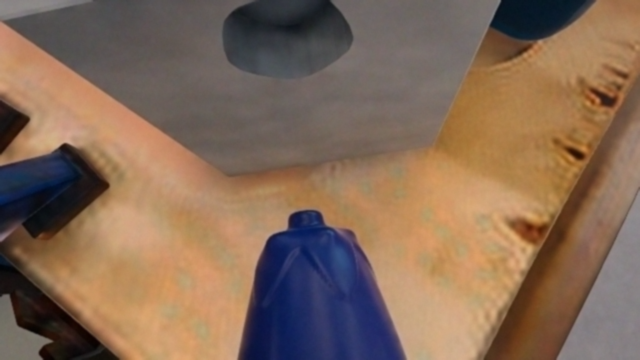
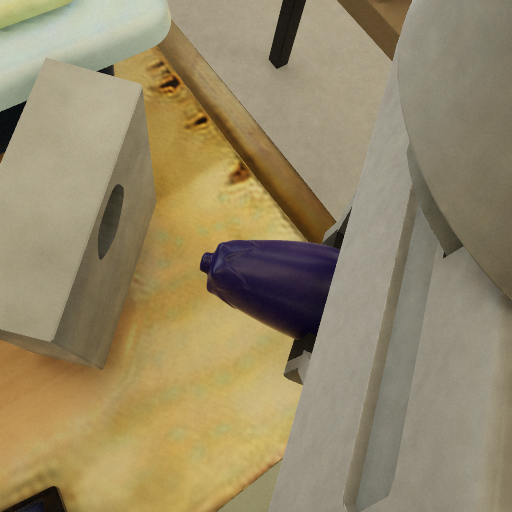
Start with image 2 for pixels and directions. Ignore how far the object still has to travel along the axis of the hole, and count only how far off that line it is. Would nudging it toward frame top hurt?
No
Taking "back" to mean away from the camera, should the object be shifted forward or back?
forward
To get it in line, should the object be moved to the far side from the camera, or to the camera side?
To the camera side, 11 mm.
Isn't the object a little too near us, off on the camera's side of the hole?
No
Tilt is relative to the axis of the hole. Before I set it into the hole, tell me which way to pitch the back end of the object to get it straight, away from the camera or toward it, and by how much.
Toward the camera by 2°
